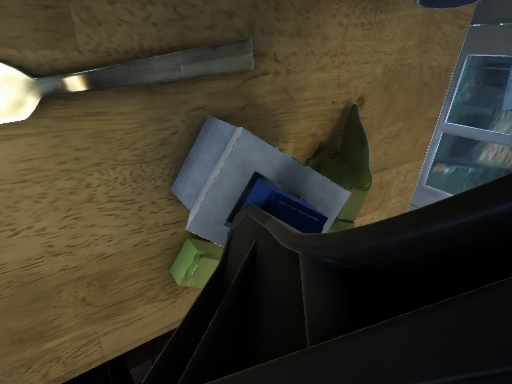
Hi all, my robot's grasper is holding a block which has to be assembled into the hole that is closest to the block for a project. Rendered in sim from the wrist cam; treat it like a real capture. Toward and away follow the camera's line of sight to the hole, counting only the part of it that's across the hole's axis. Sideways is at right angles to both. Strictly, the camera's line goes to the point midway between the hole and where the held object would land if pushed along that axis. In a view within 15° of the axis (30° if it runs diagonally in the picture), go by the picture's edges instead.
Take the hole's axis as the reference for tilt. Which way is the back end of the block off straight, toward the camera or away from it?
Away from the camera, by 8°.
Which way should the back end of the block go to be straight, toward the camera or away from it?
Toward the camera, by 8°.
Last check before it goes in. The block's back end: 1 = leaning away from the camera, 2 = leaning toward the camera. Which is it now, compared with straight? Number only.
1
